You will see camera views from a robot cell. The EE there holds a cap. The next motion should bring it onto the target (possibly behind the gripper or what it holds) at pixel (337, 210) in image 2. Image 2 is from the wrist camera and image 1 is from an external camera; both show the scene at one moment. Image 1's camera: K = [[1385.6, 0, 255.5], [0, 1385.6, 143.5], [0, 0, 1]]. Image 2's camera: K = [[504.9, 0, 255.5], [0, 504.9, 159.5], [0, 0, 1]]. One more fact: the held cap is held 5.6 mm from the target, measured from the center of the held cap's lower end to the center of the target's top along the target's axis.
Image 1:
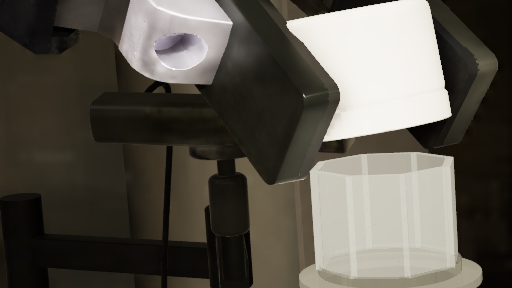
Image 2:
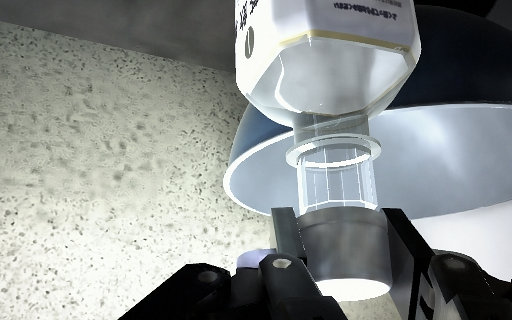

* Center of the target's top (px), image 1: (382, 163)
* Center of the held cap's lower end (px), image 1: (364, 131)
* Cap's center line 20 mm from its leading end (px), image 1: (345, 21)
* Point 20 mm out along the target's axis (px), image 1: (376, 51)
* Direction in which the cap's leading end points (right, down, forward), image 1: [0.17, 0.98, 0.04]
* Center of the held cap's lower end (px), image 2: (337, 224)
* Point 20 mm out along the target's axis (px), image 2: (342, 270)
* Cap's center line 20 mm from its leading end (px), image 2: (343, 285)
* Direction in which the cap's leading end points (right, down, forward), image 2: [0.00, -0.87, 0.49]
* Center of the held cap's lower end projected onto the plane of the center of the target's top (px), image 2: (336, 208)
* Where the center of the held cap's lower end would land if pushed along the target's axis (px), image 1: (365, 162)

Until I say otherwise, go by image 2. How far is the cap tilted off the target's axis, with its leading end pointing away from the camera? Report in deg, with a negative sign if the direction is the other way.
9

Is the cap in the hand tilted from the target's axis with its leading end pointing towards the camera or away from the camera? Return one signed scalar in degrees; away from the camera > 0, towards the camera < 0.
9

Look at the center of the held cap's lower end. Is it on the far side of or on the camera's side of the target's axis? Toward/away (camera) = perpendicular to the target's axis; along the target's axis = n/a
Camera's side

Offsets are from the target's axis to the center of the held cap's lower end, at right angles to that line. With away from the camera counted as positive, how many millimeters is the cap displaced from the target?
-3 mm

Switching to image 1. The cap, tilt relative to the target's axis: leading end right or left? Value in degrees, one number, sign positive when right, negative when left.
7

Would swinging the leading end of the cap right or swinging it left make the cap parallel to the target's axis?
Left

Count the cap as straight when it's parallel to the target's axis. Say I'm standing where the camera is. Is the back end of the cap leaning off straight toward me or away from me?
Away
